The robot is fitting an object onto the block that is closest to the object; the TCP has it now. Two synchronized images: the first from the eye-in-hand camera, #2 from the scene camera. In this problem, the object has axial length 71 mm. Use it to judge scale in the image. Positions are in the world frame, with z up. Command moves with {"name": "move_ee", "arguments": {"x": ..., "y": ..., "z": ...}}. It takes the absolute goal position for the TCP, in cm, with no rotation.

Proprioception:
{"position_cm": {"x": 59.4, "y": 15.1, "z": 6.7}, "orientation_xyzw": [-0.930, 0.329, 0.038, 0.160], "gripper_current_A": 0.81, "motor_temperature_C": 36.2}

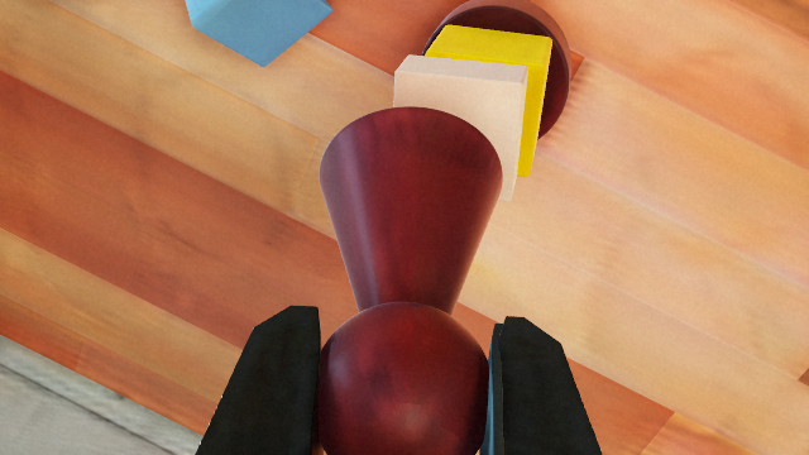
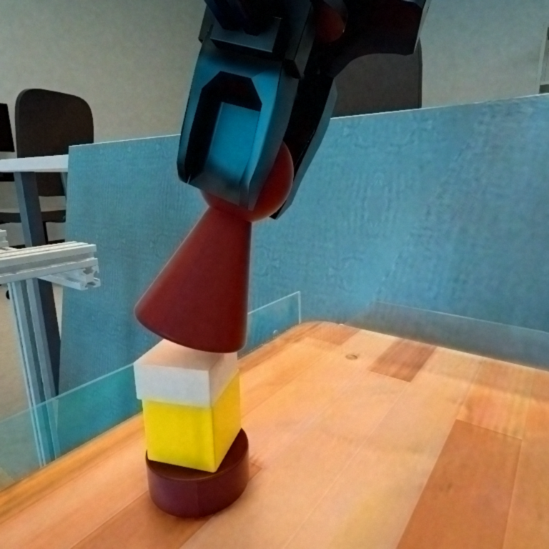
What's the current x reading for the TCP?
59.4
